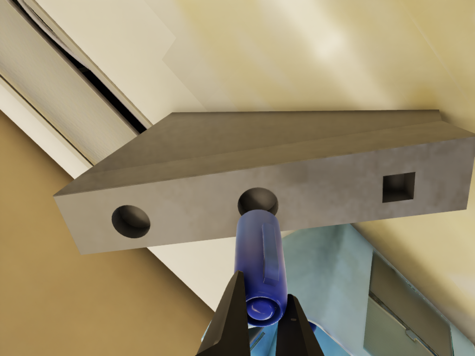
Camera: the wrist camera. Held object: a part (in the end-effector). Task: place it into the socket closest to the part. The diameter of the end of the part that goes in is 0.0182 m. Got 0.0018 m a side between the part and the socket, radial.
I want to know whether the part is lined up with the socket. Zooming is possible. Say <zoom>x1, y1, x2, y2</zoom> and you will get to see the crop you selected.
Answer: <zoom>130, 60, 390, 320</zoom>
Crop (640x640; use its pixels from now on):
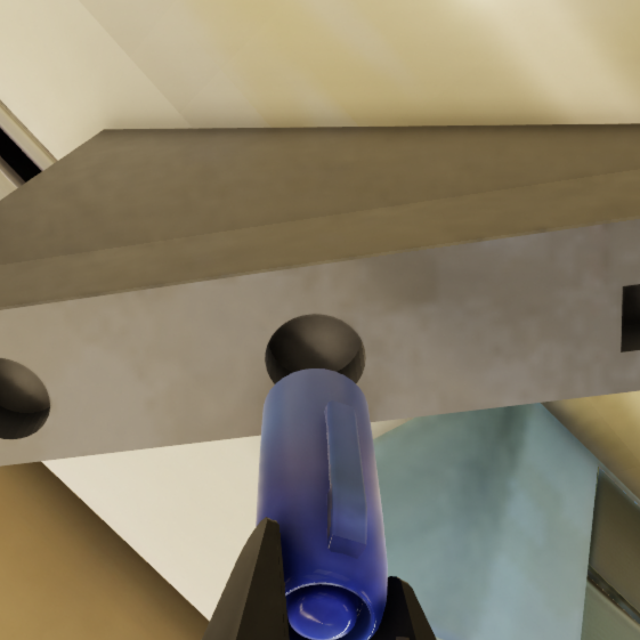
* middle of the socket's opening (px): [315, 359]
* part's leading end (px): [315, 411]
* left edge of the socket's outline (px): [264, 361]
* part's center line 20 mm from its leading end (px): [318, 487]
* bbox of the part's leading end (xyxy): [263, 366, 368, 454]
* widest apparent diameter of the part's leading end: 105 px
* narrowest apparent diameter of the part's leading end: 88 px
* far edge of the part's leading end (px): [317, 455]
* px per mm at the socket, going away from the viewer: 4.0
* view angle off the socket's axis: 29°
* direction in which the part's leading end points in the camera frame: [0.04, -0.41, 0.91]
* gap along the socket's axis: 31.3 mm
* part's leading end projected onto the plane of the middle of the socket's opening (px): [312, 329]
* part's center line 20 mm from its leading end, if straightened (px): [318, 487]
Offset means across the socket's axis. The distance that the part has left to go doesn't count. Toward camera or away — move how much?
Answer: 7.2 mm away from the camera.
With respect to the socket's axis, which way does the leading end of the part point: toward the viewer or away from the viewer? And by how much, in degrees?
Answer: 0°
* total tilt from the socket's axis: 0°
